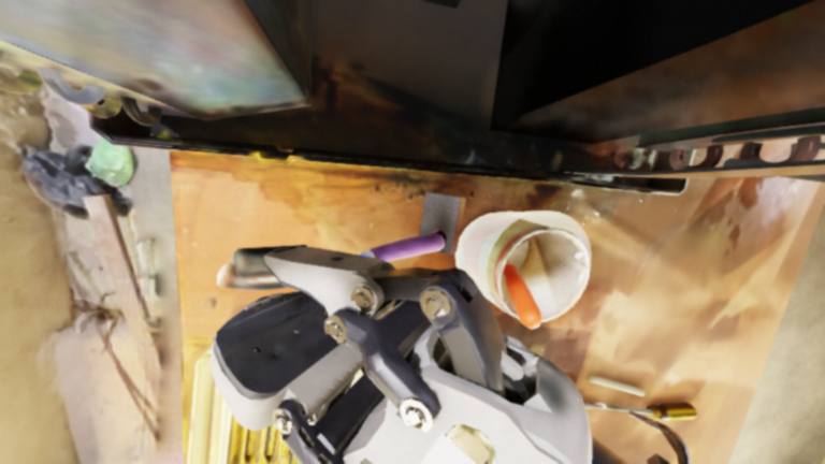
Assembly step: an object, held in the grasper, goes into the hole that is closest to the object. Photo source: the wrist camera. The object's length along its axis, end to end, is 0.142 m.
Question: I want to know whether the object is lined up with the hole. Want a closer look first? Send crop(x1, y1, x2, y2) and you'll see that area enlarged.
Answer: crop(370, 190, 480, 300)
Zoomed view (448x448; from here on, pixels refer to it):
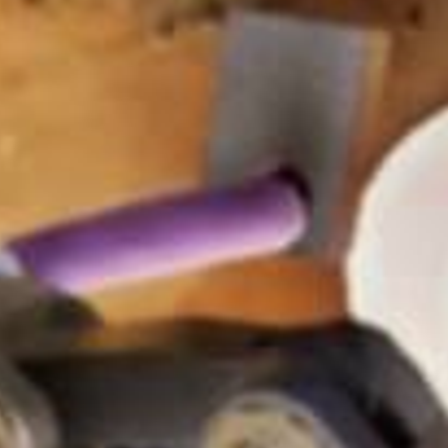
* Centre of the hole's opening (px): (277, 197)
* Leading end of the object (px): (277, 213)
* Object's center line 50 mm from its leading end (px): (83, 248)
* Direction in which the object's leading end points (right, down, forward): [0.67, -0.08, 0.73]
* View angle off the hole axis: 14.4°
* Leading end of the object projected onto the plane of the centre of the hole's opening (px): (281, 212)
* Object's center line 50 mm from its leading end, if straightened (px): (195, 241)

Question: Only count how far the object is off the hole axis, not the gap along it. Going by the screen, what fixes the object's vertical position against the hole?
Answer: Bring it higher

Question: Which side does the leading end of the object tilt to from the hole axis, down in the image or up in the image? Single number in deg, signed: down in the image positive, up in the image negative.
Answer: -2.7

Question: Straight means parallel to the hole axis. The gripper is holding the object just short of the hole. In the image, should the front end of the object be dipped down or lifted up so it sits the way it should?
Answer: down

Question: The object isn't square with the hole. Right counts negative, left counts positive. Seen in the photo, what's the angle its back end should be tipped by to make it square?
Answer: -23.3°
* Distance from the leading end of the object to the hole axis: 2.8 mm
